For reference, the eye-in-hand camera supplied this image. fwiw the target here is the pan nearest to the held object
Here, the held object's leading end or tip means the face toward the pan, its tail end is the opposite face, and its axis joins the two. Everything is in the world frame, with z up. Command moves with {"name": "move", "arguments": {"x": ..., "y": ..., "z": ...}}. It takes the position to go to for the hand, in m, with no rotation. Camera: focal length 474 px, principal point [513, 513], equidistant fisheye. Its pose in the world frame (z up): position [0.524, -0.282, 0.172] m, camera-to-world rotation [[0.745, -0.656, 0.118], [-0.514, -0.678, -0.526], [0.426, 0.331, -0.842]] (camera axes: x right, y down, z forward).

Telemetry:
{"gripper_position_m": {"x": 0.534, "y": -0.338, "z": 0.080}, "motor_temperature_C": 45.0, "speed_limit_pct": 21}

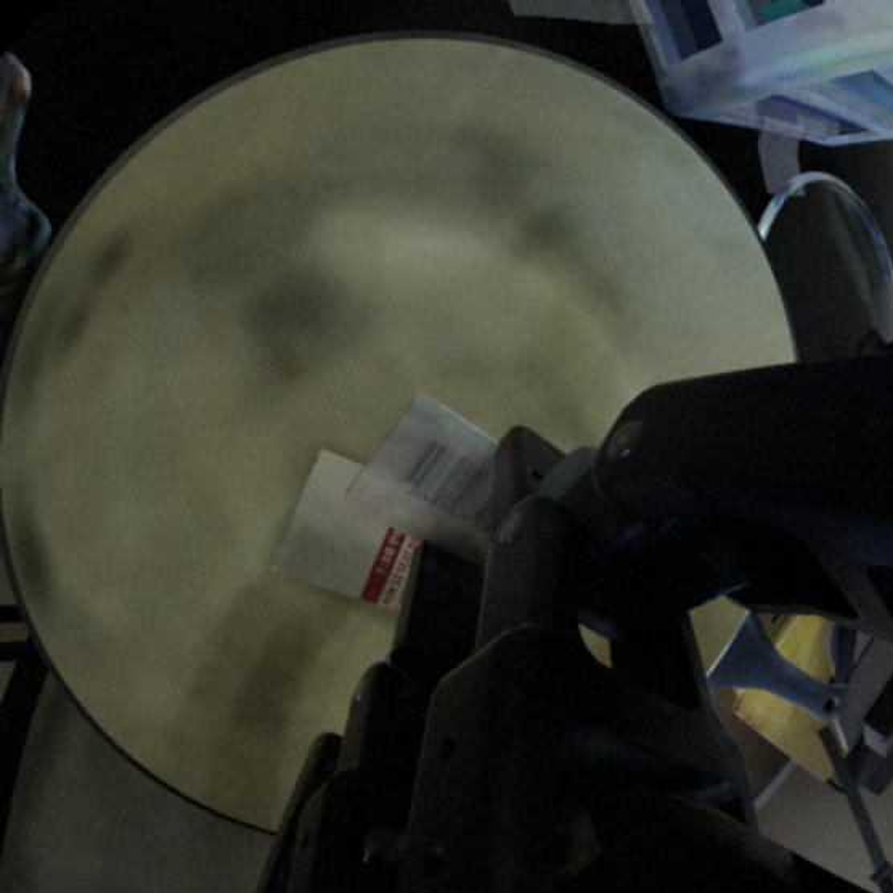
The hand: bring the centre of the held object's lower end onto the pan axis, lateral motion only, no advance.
{"name": "move", "arguments": {"x": 0.531, "y": -0.351, "z": 0.080}}
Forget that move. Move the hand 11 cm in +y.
{"name": "move", "arguments": {"x": 0.534, "y": -0.228, "z": 0.080}}
